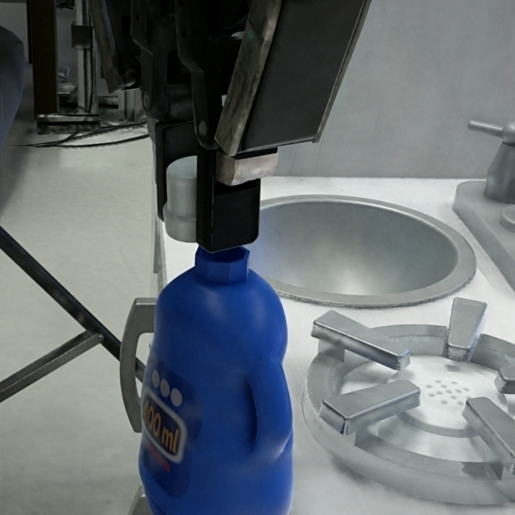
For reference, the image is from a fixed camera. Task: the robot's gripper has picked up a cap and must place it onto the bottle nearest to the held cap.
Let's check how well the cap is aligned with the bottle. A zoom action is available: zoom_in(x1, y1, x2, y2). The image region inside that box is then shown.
zoom_in(110, 110, 290, 290)
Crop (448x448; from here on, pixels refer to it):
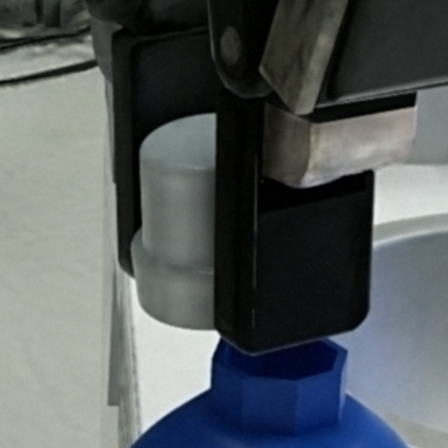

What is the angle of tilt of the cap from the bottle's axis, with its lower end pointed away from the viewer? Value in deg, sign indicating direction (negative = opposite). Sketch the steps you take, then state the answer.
If it were straight, the cap would be seen about 66° from end-on
It's seen about 62° from end-on
Its back end leans 66 - 62 = 4° toward the viewer, so its lower end points away from the viewer
=> 4

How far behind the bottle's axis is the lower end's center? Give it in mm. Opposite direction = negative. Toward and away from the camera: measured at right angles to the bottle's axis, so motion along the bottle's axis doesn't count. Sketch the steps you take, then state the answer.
Lower end at (225, 290), bottle at (279, 353)
Gap along the axis ≈ 6.3 mm
Pushed straight on, it lands at (223, 331)
Its miss has a component of 20.4 px away from the viewer
Scale that way ≈ 2.93 px/mm
Offset = 20.4 / 2.93 = 7.0 mm
=> 7.0

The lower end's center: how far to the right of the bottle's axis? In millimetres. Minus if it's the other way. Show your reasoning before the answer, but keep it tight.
Lower end at (225, 290), bottle at (279, 353)
Gap along the axis ≈ 6.3 mm
Pushed straight on, it lands at (223, 331)
Its miss has a component of 57.0 px to the left
Scale that way ≈ 7.03 px/mm
Offset = 57.0 / 7.03 = 8.1 mm
=> -8.1

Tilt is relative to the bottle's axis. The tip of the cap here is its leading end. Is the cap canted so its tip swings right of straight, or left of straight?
Right
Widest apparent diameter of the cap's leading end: 175 px
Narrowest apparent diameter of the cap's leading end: 82 px
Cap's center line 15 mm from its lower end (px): (215, 196)
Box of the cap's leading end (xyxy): [138, 250, 312, 333]
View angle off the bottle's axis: 65°
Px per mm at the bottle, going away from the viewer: 3.0
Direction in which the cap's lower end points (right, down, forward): [0.07, 0.86, 0.50]
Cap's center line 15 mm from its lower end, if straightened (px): (228, 192)
